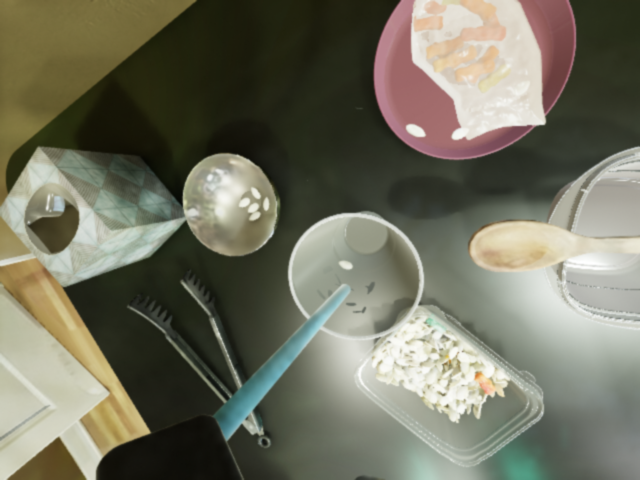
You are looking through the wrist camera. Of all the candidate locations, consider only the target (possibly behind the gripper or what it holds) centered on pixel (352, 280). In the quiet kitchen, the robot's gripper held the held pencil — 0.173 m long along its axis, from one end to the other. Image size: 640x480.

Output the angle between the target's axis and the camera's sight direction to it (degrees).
22
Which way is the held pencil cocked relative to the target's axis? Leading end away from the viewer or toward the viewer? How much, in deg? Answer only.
2° away
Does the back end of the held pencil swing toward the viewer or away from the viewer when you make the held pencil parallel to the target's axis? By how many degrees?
2° away
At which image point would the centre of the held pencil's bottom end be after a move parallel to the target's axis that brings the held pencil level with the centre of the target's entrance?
(350, 272)
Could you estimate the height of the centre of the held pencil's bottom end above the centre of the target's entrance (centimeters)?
2.99
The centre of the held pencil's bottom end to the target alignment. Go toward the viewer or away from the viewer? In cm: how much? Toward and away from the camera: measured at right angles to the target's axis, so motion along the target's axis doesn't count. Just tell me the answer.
0.50 cm away
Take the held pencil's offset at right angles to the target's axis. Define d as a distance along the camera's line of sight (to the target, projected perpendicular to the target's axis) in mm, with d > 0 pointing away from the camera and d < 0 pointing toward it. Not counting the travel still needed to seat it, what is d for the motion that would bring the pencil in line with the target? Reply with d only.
5.0
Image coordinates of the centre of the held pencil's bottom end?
(345, 288)
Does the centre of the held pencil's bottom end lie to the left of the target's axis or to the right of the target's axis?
Left
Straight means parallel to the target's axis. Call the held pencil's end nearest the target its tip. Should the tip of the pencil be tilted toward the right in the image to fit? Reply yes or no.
no
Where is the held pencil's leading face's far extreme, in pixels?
(344, 293)
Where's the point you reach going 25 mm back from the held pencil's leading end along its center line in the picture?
(333, 302)
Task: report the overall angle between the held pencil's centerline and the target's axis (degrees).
10
